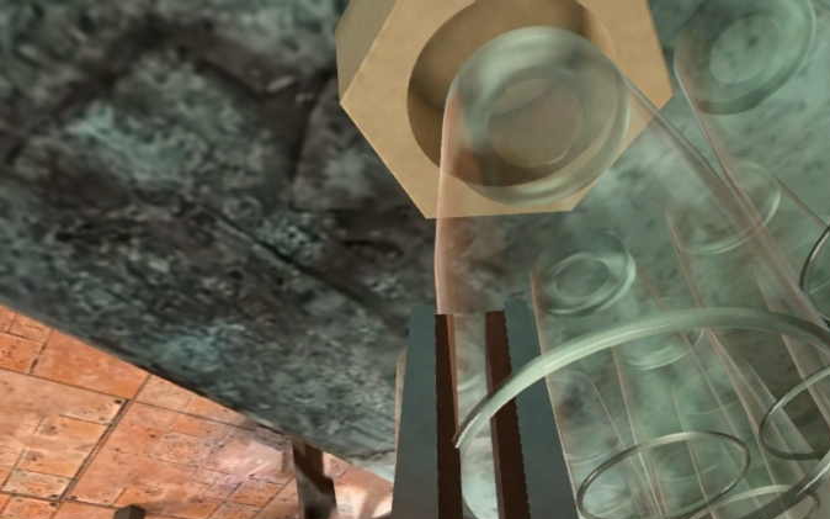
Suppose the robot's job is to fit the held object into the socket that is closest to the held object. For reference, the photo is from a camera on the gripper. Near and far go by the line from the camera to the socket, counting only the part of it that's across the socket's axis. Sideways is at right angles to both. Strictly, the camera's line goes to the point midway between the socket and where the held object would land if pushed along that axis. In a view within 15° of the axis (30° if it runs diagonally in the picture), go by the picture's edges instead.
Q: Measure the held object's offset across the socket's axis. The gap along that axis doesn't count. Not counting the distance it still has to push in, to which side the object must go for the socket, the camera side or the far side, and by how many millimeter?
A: To the far side, 3 mm.
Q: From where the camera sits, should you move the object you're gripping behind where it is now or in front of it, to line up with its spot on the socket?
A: Behind
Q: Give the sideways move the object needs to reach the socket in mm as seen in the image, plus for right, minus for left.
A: -3 mm
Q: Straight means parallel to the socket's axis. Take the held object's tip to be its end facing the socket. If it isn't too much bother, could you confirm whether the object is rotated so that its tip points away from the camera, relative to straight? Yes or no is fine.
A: Yes
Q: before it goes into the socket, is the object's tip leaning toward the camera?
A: no
